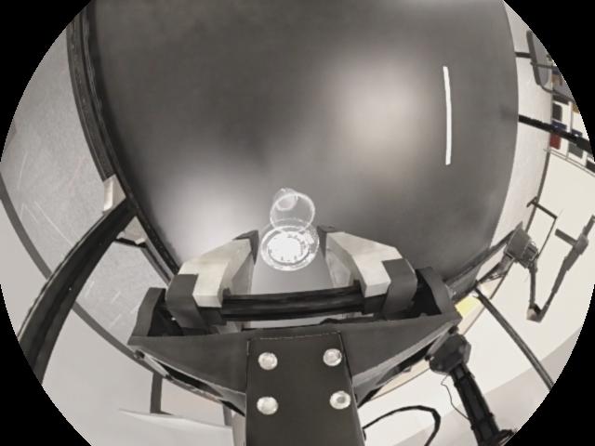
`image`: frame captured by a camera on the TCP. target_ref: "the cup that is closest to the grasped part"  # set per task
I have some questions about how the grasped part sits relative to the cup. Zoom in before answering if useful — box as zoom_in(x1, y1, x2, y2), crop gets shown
zoom_in(220, 170, 330, 280)
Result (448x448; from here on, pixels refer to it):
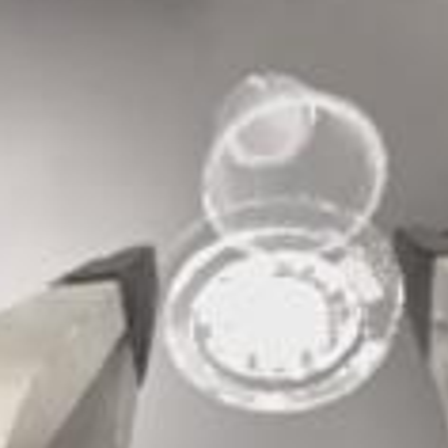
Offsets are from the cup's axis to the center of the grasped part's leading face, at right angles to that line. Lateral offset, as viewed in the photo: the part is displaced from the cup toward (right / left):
Left
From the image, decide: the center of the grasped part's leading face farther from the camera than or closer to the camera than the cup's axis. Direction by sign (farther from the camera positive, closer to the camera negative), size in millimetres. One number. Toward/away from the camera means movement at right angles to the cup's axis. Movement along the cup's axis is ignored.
0
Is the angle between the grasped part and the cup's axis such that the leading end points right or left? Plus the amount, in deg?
9 degrees right
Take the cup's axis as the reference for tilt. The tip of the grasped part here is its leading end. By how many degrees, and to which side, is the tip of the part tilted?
9° to the right
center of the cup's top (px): (296, 182)
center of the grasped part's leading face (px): (278, 303)
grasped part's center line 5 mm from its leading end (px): (279, 319)
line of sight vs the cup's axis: 30 degrees
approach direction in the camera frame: [-0.24, -0.49, 0.84]
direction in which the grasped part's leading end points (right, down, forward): [-0.08, -0.50, 0.86]
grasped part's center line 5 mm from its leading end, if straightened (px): (283, 318)
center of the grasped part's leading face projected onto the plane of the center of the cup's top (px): (243, 205)
